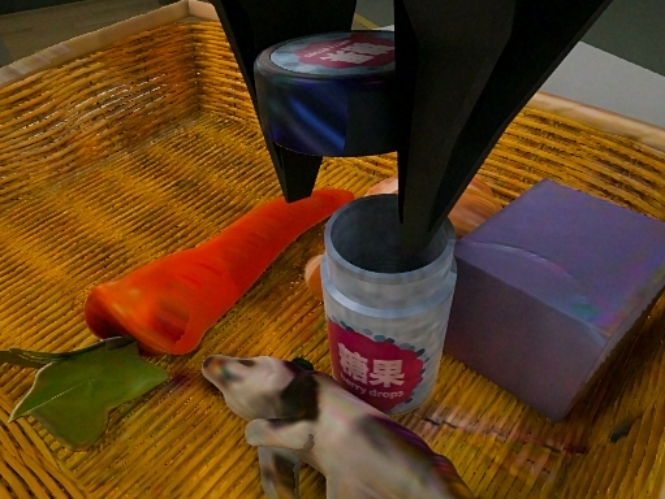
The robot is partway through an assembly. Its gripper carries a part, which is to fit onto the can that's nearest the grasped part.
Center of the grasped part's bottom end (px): (352,118)
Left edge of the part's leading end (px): (263,121)
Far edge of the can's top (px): (387,193)
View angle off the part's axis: 69°
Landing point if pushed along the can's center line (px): (355,212)

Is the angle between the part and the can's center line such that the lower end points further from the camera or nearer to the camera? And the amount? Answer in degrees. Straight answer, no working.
Nearer, 6°

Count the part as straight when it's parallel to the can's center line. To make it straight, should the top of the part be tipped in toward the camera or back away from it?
It should be tipped 6 degrees in toward the camera.

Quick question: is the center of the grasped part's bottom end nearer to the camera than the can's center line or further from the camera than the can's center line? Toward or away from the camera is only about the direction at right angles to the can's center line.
Further

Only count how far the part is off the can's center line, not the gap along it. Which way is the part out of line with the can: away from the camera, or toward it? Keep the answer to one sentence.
It is out of line away from the camera.
